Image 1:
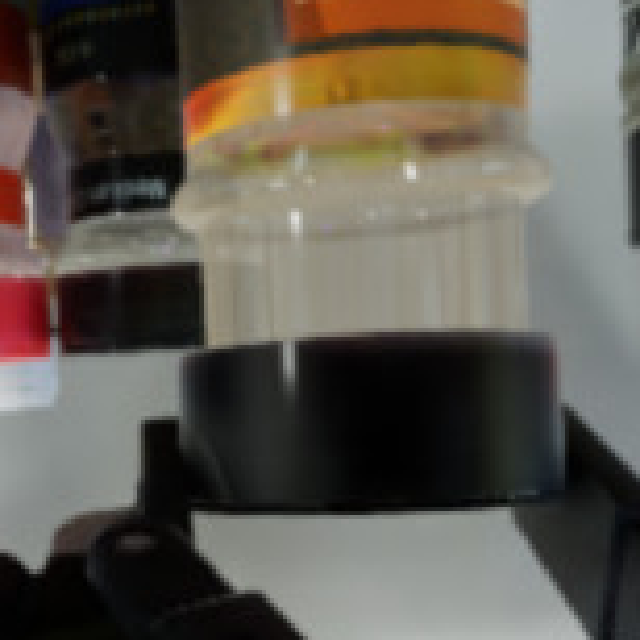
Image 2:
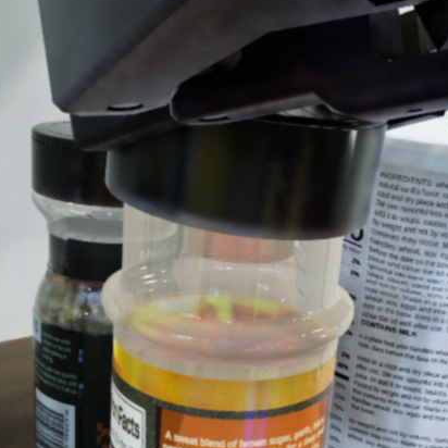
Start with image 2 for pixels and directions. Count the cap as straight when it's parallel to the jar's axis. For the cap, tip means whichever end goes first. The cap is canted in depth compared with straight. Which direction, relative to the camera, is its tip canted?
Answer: Away from the camera
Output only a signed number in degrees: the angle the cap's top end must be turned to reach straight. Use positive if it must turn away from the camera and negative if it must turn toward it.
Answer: 3
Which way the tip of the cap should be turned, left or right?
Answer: It should be turned to the right.
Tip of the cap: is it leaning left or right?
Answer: Left.
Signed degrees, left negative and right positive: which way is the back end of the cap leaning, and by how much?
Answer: +4°
